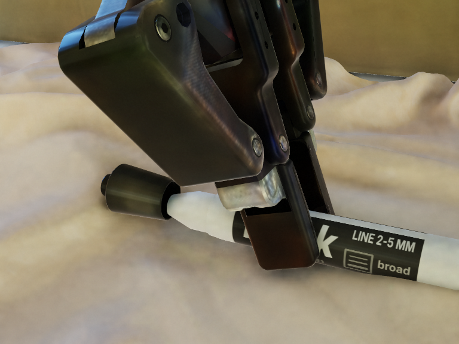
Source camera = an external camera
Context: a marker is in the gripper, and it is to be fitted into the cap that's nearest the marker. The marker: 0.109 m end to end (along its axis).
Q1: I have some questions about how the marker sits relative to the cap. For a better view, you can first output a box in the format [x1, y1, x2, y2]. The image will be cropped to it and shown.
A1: [160, 140, 270, 250]
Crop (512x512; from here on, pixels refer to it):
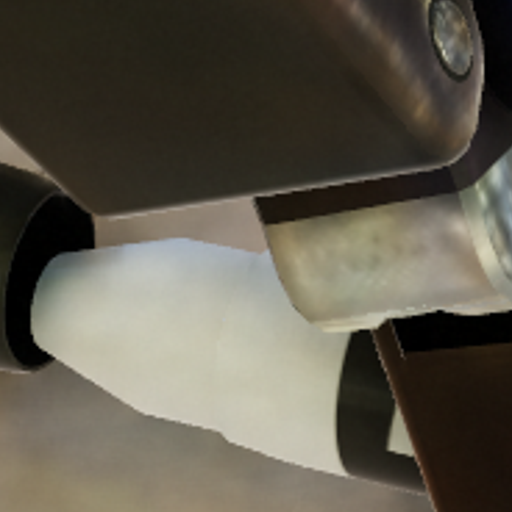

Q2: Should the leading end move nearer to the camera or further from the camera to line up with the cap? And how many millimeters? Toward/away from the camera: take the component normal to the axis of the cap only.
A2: Nearer, 0.9 mm

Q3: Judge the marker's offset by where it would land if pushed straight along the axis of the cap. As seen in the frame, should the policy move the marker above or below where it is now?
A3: Above

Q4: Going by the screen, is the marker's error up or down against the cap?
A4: The error is down on the screen.

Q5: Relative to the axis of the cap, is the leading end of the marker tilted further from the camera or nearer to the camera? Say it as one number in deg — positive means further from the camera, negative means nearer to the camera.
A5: 0

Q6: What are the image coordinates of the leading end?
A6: (55, 301)

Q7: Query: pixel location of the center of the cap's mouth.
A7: (49, 279)

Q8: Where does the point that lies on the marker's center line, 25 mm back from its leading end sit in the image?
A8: (337, 363)

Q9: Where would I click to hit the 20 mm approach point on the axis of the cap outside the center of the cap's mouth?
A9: (273, 332)

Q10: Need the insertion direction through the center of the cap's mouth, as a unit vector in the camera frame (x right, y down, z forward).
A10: [-0.91, -0.19, 0.37]

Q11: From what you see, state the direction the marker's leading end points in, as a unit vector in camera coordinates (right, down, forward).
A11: [-0.91, -0.18, 0.37]

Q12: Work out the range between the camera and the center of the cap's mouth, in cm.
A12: 24.4 cm

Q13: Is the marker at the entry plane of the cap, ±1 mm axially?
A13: Yes

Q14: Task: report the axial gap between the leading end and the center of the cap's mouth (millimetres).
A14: 0.5 mm

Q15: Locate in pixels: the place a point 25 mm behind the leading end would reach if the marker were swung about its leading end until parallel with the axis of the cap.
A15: (336, 368)

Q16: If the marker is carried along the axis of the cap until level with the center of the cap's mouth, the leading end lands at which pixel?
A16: (49, 300)

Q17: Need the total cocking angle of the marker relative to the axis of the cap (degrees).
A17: 1°
